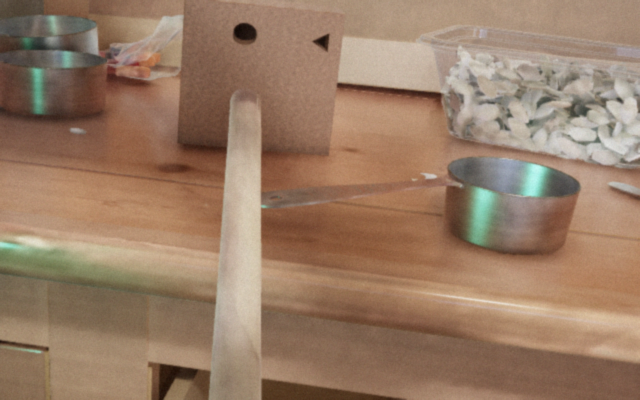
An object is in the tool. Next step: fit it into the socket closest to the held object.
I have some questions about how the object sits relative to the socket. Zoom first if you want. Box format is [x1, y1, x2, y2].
[150, 10, 320, 180]
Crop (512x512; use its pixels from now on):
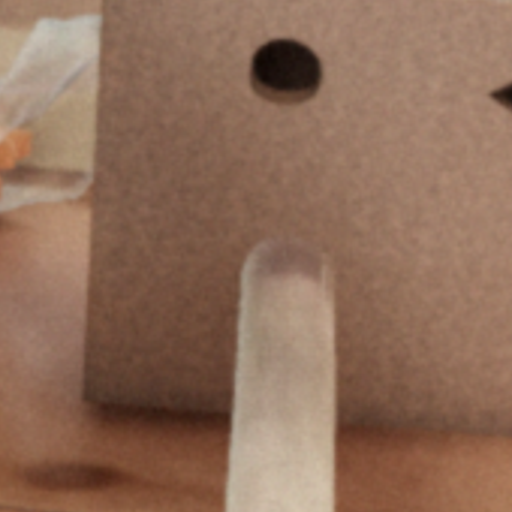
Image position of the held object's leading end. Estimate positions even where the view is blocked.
[287, 265]
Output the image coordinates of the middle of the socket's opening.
[285, 74]
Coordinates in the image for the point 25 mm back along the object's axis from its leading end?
[284, 366]
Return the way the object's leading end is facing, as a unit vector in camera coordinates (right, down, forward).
[-0.06, -0.59, 0.81]
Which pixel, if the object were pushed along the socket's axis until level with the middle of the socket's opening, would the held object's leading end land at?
[300, 98]
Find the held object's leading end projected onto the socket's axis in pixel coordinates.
[264, 230]
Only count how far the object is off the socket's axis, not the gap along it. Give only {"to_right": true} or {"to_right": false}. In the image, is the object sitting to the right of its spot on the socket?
{"to_right": true}
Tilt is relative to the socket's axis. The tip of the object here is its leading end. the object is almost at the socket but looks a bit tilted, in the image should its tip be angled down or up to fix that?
its tip should be angled down.
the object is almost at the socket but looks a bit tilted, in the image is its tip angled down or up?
its tip is angled up.
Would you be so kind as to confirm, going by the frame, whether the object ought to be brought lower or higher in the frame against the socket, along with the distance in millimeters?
Higher, 5 mm
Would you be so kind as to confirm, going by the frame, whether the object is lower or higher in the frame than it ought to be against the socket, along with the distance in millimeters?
Lower, 5 mm
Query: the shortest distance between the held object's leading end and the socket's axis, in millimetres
5
